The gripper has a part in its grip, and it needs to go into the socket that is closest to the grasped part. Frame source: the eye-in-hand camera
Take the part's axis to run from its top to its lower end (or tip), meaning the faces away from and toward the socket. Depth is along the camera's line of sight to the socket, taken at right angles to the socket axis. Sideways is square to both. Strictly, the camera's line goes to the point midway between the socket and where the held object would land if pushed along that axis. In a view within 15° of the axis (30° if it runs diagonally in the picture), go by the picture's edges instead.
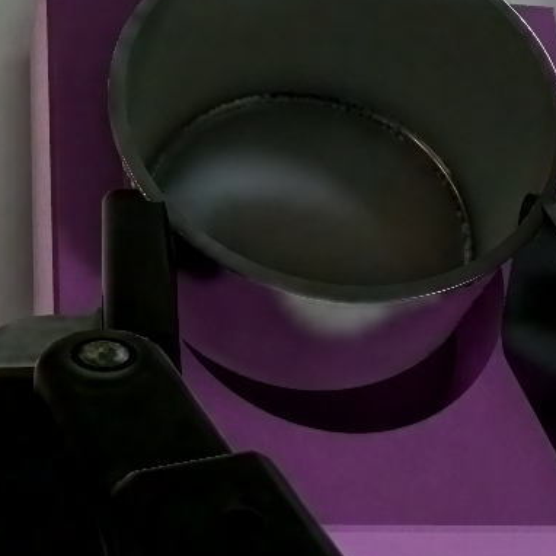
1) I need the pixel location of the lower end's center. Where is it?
(302, 234)
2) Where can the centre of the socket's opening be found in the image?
(330, 259)
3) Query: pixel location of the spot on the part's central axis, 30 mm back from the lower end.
(339, 102)
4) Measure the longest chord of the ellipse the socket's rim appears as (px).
370 px
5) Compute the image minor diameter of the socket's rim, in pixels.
306 px
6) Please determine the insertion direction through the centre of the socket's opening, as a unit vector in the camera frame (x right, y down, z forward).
[-0.18, 0.50, 0.85]
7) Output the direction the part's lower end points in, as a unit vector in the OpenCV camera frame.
[-0.05, 0.55, 0.84]
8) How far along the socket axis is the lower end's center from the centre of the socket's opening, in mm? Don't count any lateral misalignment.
8.1 mm
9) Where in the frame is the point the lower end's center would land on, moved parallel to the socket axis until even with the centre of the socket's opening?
(286, 262)
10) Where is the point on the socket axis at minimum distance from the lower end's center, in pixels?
(347, 231)
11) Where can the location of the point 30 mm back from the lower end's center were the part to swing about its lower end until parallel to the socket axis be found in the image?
(372, 113)
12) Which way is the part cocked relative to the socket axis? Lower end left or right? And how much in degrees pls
right, 8°
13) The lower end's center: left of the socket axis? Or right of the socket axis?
left
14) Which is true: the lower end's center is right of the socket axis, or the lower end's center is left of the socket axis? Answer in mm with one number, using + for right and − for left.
-5.1
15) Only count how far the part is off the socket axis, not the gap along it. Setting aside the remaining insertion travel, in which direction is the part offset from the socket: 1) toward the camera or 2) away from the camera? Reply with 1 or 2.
1
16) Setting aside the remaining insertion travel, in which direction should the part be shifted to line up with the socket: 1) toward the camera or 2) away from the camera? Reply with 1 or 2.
2
